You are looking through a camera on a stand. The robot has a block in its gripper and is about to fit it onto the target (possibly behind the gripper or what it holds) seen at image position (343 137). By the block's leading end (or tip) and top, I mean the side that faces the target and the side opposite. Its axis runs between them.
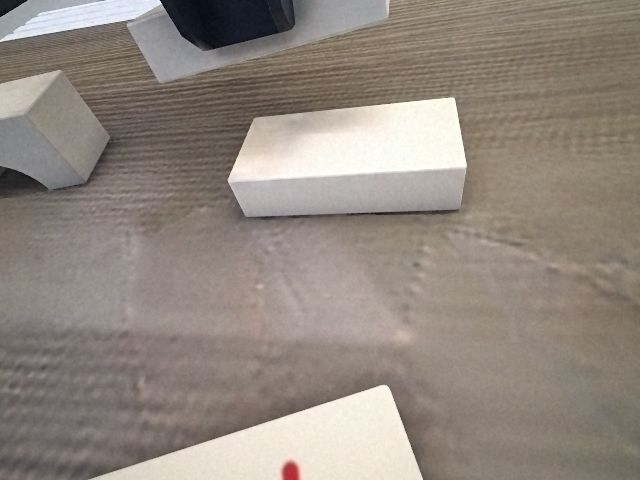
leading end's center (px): [276, 37]
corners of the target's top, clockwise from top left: [252, 116], [455, 95], [469, 167], [225, 181]
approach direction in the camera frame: [0.19, 0.62, 0.76]
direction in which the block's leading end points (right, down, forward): [0.28, 0.70, 0.65]
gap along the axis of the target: 21 mm
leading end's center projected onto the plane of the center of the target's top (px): [295, 107]
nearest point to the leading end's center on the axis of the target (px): [330, 60]

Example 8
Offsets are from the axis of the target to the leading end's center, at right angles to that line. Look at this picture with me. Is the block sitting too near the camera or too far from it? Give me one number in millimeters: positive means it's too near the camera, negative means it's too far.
-21 mm

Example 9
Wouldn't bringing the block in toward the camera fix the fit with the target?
Yes

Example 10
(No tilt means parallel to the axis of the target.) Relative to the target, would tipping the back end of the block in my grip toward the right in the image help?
Yes

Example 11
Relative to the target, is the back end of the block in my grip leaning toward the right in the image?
No

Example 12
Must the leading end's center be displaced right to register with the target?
yes

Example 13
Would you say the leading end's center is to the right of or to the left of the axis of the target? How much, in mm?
12 mm left

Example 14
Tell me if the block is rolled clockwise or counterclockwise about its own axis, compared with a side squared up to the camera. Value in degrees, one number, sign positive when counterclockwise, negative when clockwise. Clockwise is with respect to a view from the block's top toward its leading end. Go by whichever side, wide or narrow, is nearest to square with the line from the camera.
-18

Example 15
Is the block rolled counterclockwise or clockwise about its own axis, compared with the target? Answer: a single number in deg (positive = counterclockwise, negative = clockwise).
0

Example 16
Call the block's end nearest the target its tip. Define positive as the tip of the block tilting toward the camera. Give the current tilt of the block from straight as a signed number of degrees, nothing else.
8

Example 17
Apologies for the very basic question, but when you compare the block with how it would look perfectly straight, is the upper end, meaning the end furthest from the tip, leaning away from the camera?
Yes
